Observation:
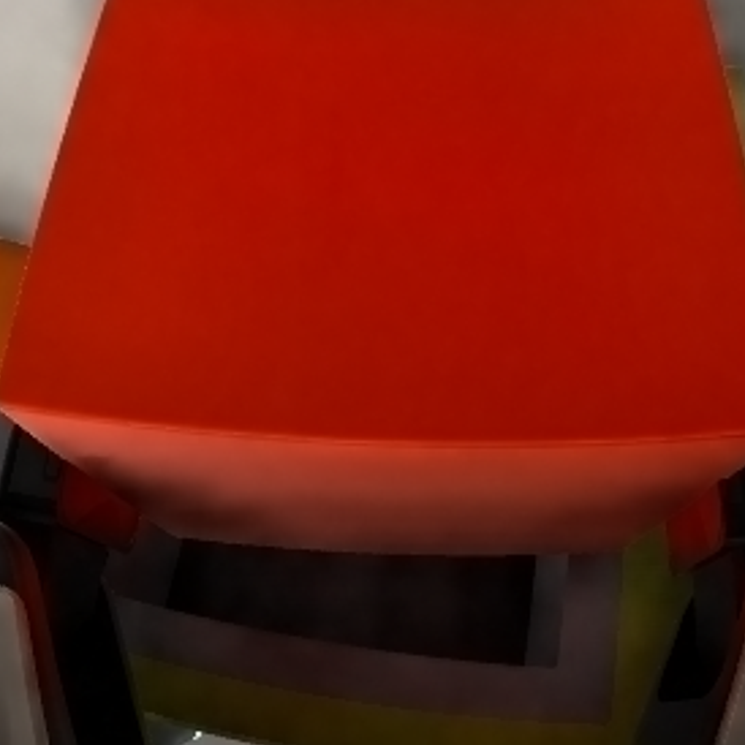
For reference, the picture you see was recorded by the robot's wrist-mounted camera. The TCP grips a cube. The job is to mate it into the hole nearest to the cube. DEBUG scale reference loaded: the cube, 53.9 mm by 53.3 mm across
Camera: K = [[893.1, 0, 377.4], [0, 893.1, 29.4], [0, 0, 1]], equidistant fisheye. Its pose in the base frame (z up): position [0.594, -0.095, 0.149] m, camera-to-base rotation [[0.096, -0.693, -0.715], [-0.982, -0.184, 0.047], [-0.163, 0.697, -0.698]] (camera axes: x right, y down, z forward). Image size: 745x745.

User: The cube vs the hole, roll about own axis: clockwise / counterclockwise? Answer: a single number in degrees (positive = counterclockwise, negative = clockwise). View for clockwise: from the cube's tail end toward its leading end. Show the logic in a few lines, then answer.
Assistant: Across its leading end, its midline runs from x=199, y=340 to x=611, y=351
Matched to the hole, that would run from x=203, y=320 to x=611, y=372
So it's rolled about 6° counterclockwise
=> 6
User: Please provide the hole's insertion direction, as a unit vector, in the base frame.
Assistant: [-0.99, -0.12, 0.00]
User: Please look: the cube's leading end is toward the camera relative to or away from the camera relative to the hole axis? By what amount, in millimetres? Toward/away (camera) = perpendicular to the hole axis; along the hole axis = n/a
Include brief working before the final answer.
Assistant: Leading end at x=404, y=351, hole at x=359, y=435
Gap along the axis ≈ 3.3 mm
Pushed straight in, it lands at x=404, y=362
Its miss has a component of 71.8 px away from the camera
Scale that way ≈ 7.02 px/mm
Offset = 71.8 / 7.02 = 10.2 mm
=> Away, 10.2 mm
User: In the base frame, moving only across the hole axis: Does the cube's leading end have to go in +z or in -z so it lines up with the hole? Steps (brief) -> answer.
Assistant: Move right ≈ -6.2 mm, along [0.12, -0.97, -0.20]
Move away from the camera ≈ -10.2 mm, along [-0.02, 0.20, -0.98]
z: -6.2 × -0.2 + -10.2 × -0.98 = 11.2 mm
=> +z
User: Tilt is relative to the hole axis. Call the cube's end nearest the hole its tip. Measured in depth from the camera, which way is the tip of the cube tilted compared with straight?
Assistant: Away from the camera
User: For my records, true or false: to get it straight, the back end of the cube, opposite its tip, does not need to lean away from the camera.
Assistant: False
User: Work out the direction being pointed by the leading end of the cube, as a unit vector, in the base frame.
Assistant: [-0.99, -0.12, -0.07]
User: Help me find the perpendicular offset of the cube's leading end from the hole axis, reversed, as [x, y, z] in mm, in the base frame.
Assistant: [-0.5, 4.0, 11.3]
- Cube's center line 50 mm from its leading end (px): x=401, y=133
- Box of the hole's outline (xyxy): [97, 231, 584, 668]
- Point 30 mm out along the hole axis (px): x=347, y=336
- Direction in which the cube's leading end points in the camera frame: [0.03, 0.66, 0.75]
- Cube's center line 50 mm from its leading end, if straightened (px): x=406, y=99
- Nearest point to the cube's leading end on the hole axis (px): x=358, y=427
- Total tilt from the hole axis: 4 degrees
